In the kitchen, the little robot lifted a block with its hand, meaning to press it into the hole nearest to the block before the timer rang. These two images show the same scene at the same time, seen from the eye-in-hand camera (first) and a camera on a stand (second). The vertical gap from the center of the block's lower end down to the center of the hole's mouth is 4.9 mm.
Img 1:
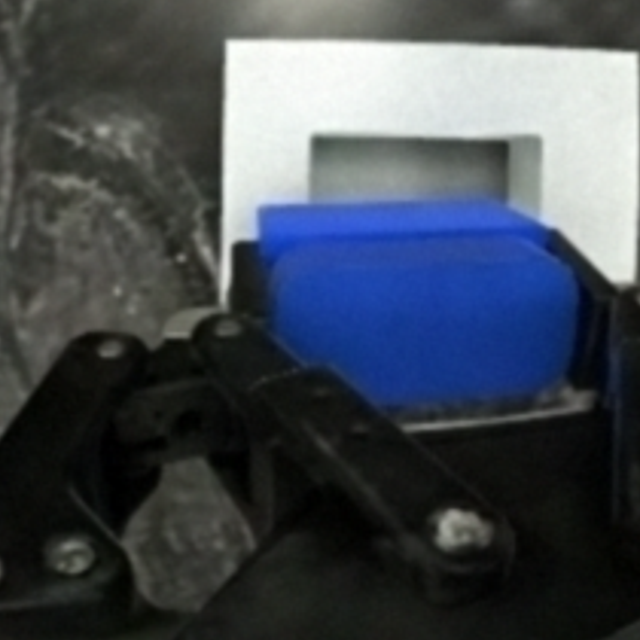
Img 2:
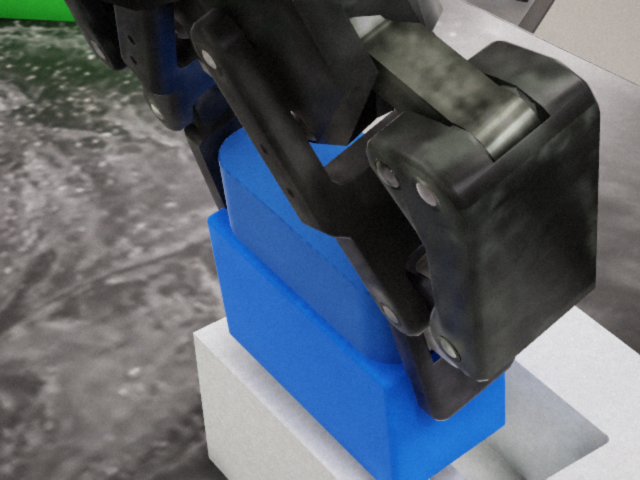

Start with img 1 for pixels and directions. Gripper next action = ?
Swing the block's back end 5.0° to the left and 6.6° toward the top of the picture, pivoting on its leading end. Turn it 2.0° clockwise, as seen from its back end. Move the block 13.8 mm to the right and 17.6 mm toward the top of the picture. Then guide it straight in.
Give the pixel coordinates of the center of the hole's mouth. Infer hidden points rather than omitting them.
[428, 192]
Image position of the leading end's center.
[378, 260]
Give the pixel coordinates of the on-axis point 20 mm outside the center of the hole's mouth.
[441, 195]
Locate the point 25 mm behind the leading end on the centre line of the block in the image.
[397, 287]
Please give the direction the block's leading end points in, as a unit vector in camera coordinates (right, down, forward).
[0.00, -0.10, 1.00]
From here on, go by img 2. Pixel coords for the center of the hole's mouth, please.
[461, 390]
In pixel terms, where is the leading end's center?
[362, 375]
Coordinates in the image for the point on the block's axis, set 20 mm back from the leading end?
[356, 317]
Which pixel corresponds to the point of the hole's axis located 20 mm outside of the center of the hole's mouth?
[462, 324]
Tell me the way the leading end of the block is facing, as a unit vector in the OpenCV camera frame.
[0.09, 0.69, 0.72]
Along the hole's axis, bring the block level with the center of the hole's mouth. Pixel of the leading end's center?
[363, 391]
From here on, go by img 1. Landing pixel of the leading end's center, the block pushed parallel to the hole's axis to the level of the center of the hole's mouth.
[376, 258]
